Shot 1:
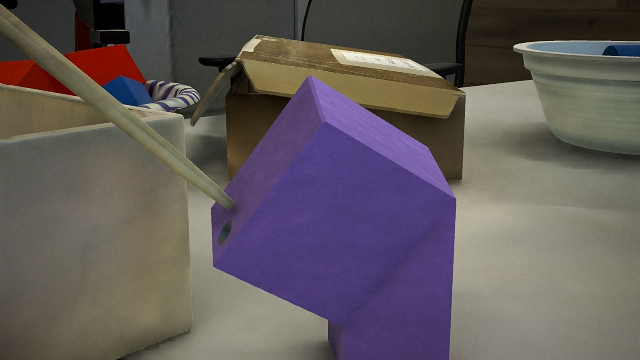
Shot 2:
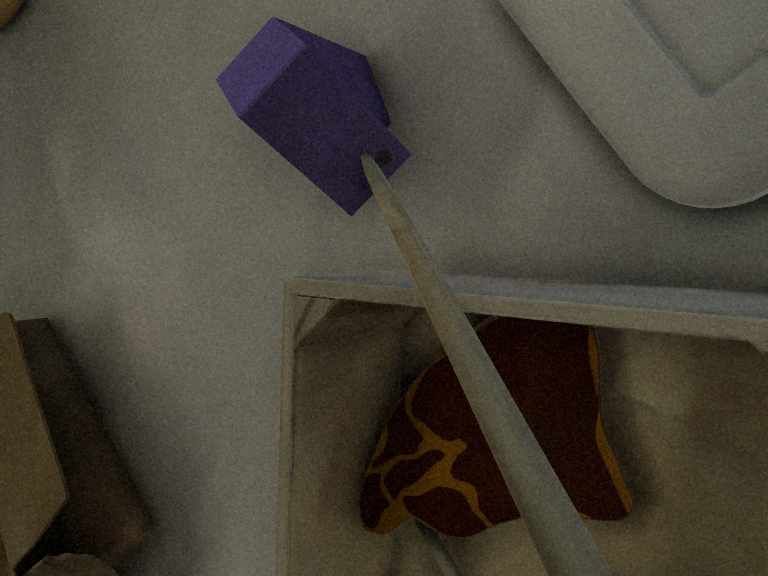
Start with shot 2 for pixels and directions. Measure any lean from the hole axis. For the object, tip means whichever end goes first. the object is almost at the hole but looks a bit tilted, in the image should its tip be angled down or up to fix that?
its tip should be angled up.
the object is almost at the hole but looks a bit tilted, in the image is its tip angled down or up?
its tip is angled down.
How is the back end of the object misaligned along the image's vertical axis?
Tilted up
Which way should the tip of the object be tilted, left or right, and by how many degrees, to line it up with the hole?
Left, 10 degrees
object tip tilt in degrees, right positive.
10
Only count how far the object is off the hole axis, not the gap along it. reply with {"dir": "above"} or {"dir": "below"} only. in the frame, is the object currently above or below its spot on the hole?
{"dir": "above"}
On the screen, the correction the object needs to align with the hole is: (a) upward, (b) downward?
(b) downward
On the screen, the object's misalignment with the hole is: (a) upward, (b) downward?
(a) upward
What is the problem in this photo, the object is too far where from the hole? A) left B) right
A
